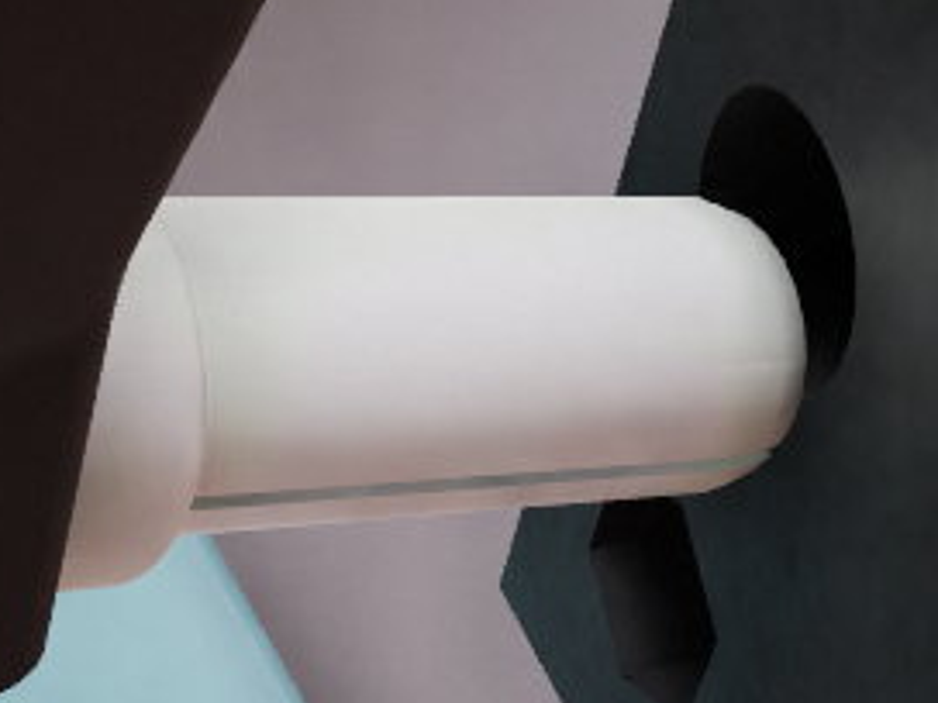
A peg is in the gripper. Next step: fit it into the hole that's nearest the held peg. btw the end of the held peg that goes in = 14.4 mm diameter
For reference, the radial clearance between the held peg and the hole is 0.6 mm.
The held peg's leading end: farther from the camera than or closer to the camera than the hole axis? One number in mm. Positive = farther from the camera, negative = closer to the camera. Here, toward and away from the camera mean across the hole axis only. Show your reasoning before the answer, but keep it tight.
Leading end at [733, 343], hole at [774, 244]
Gap along the axis ≈ 3.1 mm
Pushed straight in, it lands at [787, 333]
Its miss has a component of 2.7 px farther from the camera
Scale that way ≈ 9.54 px/mm
Offset = 2.7 / 9.54 = 0.3 mm
=> 0.3

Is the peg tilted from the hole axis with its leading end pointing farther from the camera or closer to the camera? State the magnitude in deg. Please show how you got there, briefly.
If it were straight, the peg would be seen about 62° from end-on
It's seen about 50° from end-on
Its tail end leans 62 - 50 = 12° closer to the camera, so its leading end points farther from the camera
=> farther, 12°

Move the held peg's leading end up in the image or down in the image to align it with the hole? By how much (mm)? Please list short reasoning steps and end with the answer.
Leading end at [733, 343], hole at [774, 244]
Gap along the axis ≈ 3.1 mm
Pushed straight in, it lands at [787, 333]
Its miss has a component of 90.6 px down in the image
Scale that way ≈ 20.05 px/mm
Offset = 90.6 / 20.05 = 4.5 mm
=> up, 4.5 mm

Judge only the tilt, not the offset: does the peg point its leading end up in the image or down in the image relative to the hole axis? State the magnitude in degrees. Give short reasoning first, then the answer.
Leading end at [733, 343]
30 mm back along its center line: [212, 365]
If it were straight, that would be at [164, 442]
The difference has a component of 68.5 px up in the image
At about 22.6 px/mm, that's 68.5 / 22.6 = 3.0 mm
Its tail end leans asin(3.0 / 30) = 6° that way, so its leading end points down in the image
=> down, 6°

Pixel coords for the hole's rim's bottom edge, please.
[801, 399]

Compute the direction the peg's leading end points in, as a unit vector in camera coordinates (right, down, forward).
[0.72, -0.15, 0.67]
